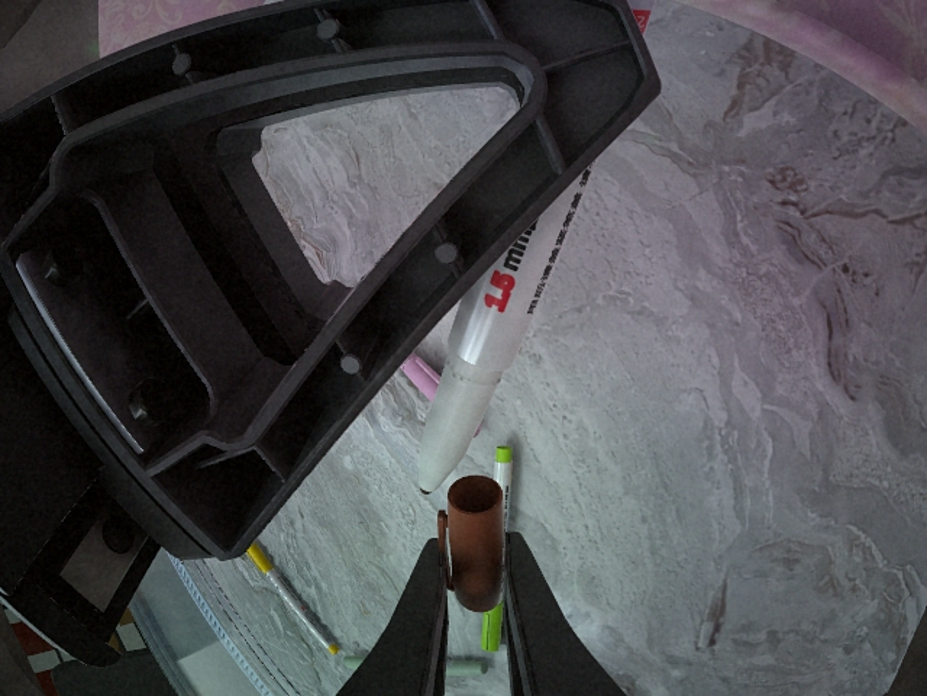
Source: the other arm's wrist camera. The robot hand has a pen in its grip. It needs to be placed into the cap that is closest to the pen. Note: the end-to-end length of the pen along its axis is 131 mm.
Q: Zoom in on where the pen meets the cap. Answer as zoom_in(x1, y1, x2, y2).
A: zoom_in(320, 370, 540, 590)
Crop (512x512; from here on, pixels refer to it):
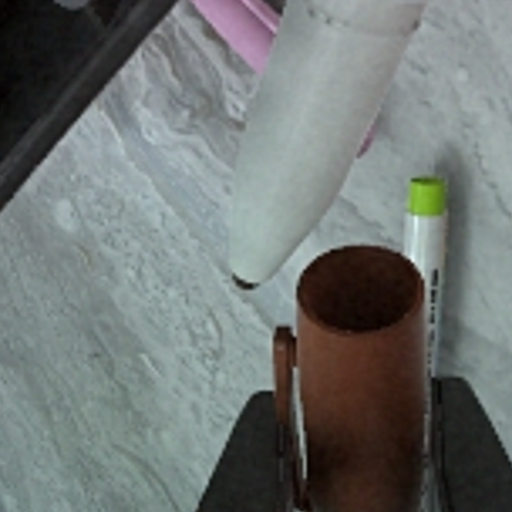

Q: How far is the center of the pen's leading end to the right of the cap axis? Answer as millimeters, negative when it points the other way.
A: -9

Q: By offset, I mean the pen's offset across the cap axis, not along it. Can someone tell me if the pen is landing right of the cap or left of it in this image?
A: It's landing left of it.
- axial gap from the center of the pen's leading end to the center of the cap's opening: 3 mm

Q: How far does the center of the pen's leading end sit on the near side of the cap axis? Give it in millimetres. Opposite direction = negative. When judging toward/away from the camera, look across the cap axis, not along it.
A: +1

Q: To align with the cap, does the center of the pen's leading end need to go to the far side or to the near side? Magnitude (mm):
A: 1 mm to the far side
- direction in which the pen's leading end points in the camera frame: [-0.30, 0.84, 0.46]
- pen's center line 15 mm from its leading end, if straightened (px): [224, 142]

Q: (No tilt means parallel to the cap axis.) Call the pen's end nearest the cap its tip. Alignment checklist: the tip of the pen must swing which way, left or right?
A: right

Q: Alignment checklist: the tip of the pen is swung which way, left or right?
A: left
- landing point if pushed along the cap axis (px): [246, 309]

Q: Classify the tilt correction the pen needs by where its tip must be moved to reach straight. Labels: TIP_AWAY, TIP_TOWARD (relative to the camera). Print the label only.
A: TIP_TOWARD
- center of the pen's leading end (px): [243, 286]
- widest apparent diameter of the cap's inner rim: 113 px
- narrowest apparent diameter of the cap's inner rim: 82 px
